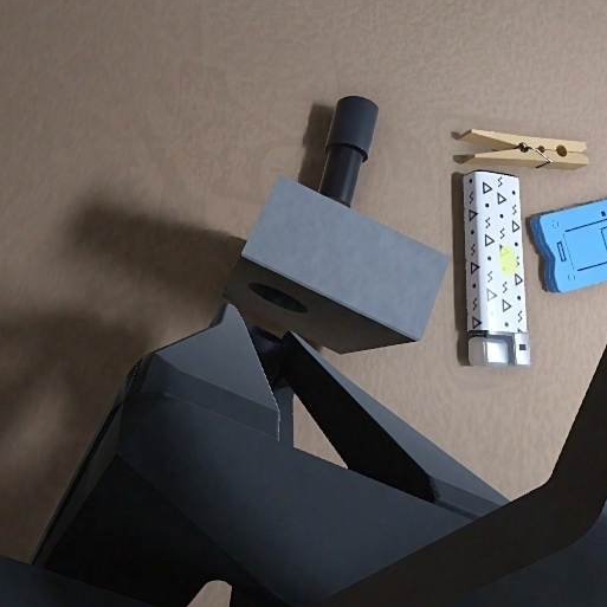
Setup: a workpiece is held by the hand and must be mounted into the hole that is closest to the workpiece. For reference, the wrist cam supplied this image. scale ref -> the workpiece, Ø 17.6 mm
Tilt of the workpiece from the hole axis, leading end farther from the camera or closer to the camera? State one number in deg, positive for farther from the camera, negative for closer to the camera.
-16
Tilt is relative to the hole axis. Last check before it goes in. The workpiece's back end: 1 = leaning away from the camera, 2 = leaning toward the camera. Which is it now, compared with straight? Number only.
1
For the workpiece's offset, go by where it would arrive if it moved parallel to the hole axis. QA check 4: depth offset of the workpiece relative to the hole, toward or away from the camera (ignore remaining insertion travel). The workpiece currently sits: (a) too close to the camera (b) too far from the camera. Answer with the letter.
a
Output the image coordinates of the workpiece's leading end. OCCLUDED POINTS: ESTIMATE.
[259, 331]
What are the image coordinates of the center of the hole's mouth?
[277, 298]
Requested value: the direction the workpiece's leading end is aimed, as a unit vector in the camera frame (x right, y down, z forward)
[0.42, -0.91, 0.02]
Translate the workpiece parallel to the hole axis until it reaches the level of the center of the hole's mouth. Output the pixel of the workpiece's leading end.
[278, 290]
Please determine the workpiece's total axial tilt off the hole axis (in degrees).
16
